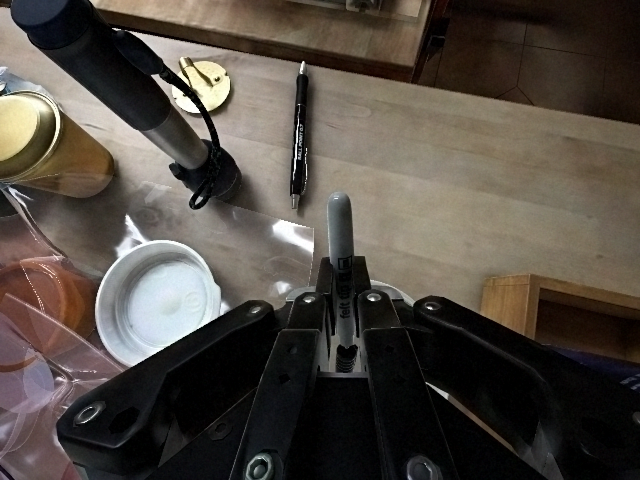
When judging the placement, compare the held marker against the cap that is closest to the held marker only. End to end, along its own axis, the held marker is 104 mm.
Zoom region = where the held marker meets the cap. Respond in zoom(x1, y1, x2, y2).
zoom(290, 280, 390, 380)
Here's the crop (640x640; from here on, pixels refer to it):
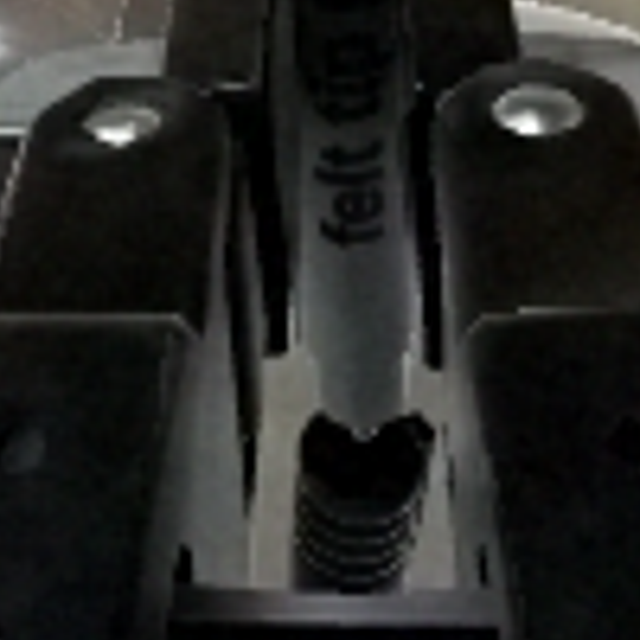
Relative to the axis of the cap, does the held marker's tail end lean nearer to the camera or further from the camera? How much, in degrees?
2° nearer
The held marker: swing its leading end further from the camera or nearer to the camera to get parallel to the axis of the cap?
nearer
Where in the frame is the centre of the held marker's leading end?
[364, 432]
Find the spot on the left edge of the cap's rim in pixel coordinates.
[305, 441]
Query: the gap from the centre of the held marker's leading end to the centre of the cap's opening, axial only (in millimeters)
2.8
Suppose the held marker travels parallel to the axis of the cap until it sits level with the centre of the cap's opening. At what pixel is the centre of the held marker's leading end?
[362, 450]
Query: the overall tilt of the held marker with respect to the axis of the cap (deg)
6
